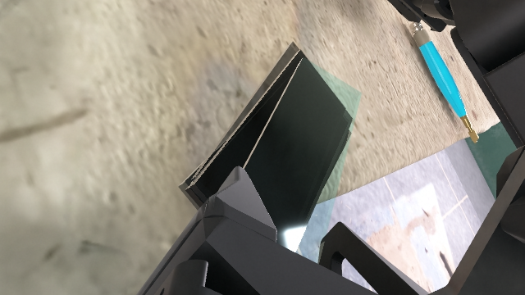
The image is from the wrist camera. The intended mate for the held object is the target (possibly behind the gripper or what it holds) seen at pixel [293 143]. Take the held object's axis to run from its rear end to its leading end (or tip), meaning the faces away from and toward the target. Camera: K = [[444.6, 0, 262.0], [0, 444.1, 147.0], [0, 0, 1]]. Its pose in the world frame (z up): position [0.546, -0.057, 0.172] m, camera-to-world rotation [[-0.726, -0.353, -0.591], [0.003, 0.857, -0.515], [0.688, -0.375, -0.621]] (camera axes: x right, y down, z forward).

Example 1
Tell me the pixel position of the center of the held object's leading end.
(306, 139)
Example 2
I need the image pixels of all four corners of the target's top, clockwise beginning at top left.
(300, 48), (353, 119), (283, 282), (193, 184)
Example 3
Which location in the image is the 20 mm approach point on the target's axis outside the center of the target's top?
(319, 129)
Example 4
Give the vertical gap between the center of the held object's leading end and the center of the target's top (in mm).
13.0
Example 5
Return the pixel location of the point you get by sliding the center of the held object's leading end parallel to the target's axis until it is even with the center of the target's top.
(289, 148)
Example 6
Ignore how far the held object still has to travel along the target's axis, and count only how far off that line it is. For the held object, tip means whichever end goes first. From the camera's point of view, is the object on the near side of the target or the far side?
The near side.
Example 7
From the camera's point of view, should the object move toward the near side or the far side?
Toward the far side.
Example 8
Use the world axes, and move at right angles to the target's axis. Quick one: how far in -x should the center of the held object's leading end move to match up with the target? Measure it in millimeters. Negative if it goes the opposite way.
3.6
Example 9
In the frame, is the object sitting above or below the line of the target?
Below
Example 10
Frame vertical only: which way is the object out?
Toward the bottom
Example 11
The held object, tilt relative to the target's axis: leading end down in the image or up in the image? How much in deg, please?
14.3° down
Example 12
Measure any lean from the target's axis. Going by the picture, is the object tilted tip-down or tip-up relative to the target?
tip-down
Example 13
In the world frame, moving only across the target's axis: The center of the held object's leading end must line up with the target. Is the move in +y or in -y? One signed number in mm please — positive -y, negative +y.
4.8
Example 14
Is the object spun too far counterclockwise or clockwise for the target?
Counterclockwise
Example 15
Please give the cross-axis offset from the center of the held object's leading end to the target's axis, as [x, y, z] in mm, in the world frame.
[-3.6, -4.8, 0.0]
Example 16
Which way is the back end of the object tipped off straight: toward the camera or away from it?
The back end is tipped toward the camera.
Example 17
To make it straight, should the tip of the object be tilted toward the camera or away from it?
The tip should be tilted 2.5° toward the camera.
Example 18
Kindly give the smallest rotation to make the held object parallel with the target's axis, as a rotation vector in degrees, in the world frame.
[-10, -11, 0]
